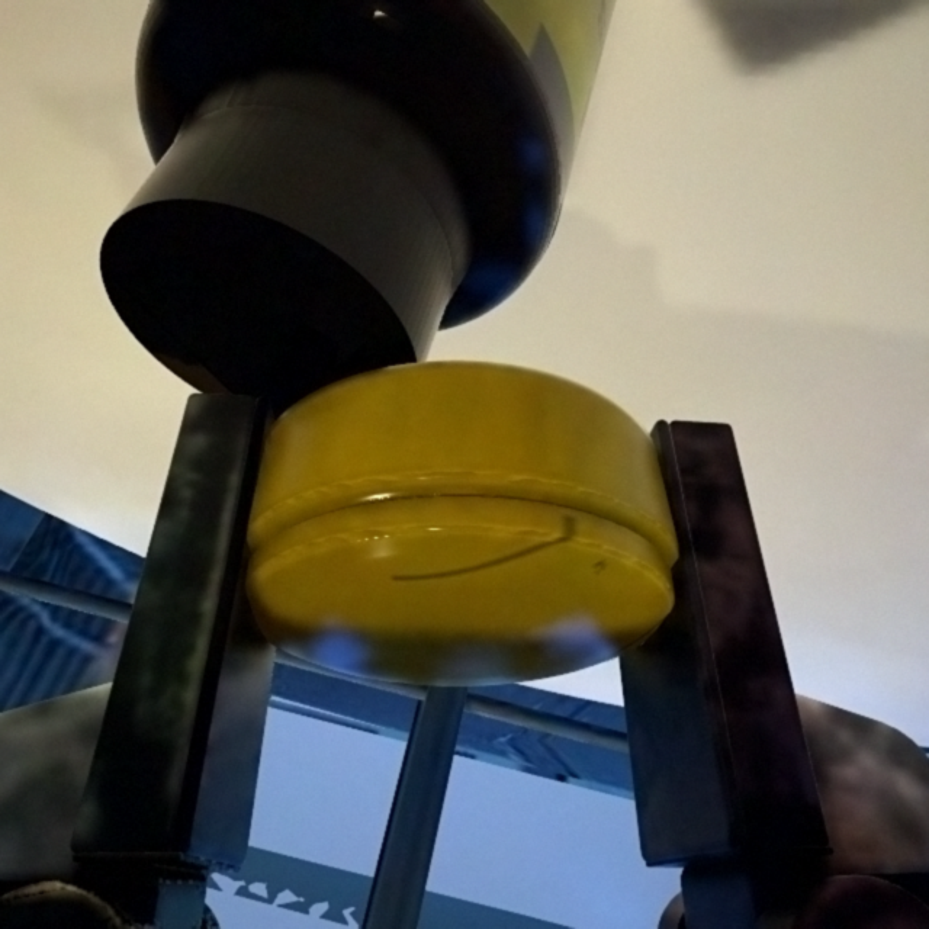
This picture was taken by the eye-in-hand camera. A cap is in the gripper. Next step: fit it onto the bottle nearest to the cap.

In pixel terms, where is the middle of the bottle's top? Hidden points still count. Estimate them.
(262, 339)

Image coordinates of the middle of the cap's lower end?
(458, 488)

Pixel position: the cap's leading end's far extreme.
(409, 564)

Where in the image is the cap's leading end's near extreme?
(534, 368)

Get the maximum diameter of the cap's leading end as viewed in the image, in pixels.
401 px

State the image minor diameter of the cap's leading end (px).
207 px

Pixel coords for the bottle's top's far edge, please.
(252, 419)

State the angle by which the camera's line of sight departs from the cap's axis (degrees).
60°

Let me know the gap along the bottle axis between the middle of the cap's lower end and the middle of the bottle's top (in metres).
0.006 m

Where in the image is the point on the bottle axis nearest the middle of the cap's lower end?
(238, 384)

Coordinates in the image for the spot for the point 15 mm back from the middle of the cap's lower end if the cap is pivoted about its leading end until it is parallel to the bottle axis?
(419, 625)

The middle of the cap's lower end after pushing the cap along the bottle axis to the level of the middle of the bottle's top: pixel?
(471, 442)

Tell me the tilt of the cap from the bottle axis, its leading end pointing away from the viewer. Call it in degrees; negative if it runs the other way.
5

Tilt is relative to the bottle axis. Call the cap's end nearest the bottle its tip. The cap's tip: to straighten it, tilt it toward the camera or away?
Toward, by 5°.

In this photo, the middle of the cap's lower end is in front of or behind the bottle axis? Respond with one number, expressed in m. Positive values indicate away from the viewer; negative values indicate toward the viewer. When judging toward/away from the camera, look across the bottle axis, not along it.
0.004

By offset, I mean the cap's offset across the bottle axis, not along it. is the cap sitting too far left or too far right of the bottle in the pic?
too far right

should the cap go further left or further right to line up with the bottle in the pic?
further left

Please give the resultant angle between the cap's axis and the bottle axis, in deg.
14°
